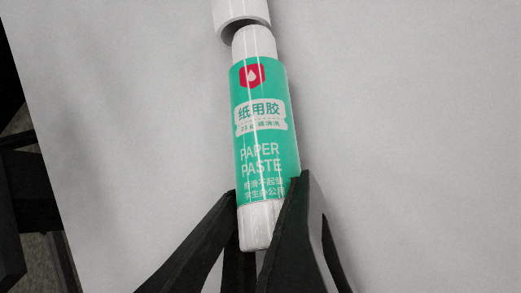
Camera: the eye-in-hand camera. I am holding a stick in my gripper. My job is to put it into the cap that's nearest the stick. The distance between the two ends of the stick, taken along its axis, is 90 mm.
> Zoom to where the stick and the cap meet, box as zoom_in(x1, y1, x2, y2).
zoom_in(110, 0, 330, 220)
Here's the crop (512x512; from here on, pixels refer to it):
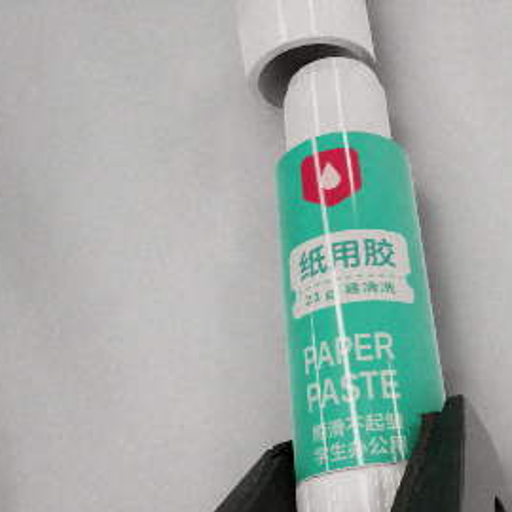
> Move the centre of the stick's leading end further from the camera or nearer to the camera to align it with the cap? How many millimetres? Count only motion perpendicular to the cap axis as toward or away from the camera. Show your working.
Leading end at [333, 90], cap at [312, 80]
Gap along the axis ≈ 2.5 mm
Pushed straight in, it lands at [331, 78]
Its miss has a component of 1.6 px further from the camera
Scale that way ≈ 3.17 px/mm
Offset = 1.6 / 3.17 = 0.5 mm
=> Nearer, 0.5 mm
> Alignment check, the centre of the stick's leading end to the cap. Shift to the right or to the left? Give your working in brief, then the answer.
Leading end at [333, 90], cap at [312, 80]
Gap along the axis ≈ 2.5 mm
Pushed straight in, it lands at [331, 78]
Its miss has a component of 18.9 px to the right
Scale that way ≈ 5.17 px/mm
Offset = 18.9 / 5.17 = 3.7 mm
=> Left
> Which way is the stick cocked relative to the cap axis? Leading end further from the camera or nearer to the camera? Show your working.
If it were straight, the stick would be seen about 56° from end-on
It's seen about 50° from end-on
Its rear end leans 56 - 50 = 6° nearer to the camera, so its leading end points further from the camera
=> Further
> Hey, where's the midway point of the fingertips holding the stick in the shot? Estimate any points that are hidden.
[374, 449]
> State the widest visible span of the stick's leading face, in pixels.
91 px
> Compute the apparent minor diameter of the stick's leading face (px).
63 px
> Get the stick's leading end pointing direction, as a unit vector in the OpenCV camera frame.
[-0.10, -0.93, 0.36]
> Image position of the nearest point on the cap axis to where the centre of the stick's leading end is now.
[314, 91]
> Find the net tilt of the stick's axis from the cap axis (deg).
7°
